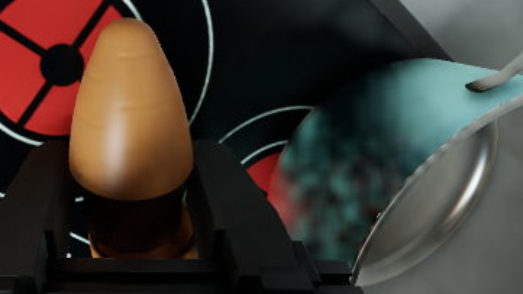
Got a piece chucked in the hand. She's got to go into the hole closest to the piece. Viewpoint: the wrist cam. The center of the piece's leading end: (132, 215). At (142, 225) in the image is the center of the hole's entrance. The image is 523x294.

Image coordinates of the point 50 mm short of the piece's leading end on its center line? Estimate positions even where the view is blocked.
(128, 76)

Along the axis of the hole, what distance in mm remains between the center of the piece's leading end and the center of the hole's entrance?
5 mm

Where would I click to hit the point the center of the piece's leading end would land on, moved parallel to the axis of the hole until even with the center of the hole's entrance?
(134, 226)

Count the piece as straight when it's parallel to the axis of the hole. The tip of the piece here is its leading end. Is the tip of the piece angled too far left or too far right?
Too far left

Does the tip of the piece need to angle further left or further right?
Further right

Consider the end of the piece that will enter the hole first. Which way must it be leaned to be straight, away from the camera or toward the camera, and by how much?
Toward the camera, 4°

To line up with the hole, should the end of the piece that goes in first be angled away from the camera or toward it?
toward

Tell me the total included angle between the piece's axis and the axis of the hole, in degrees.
8 degrees

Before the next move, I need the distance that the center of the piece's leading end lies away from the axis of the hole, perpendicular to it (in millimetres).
3 mm
